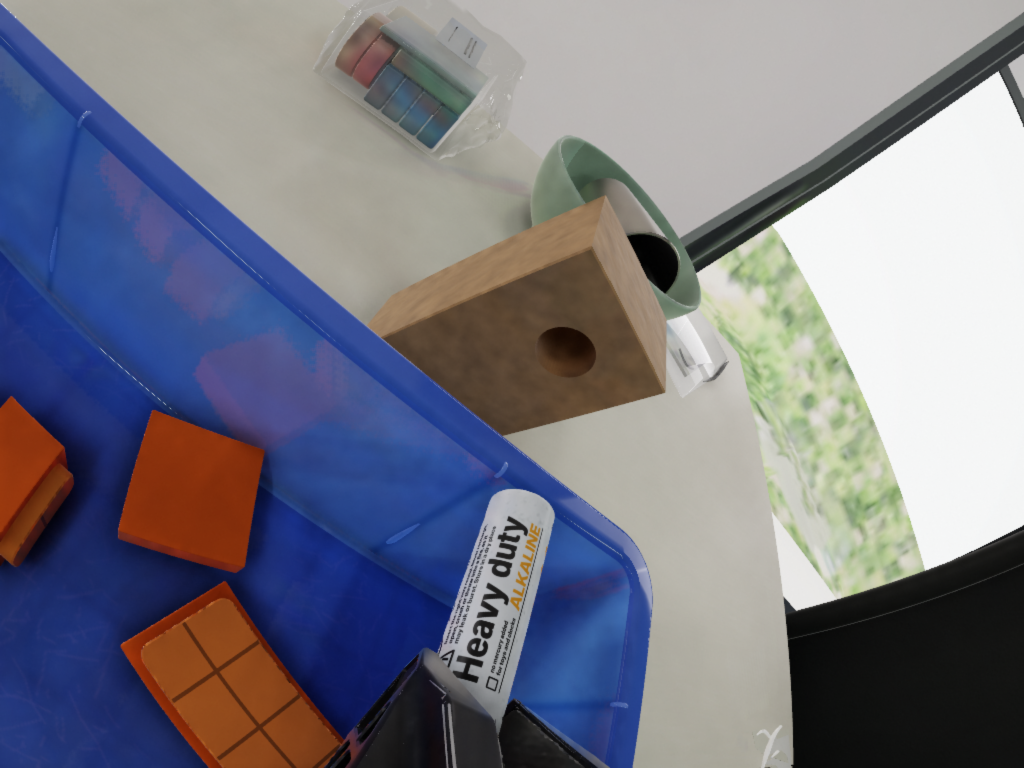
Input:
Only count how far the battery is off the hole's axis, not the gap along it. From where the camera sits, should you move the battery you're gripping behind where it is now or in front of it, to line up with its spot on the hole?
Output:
In front
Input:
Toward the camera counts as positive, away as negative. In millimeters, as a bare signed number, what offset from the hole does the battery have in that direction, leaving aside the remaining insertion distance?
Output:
-4.7
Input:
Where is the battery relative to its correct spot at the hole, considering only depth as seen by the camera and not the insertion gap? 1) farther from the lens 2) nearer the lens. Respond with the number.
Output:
1
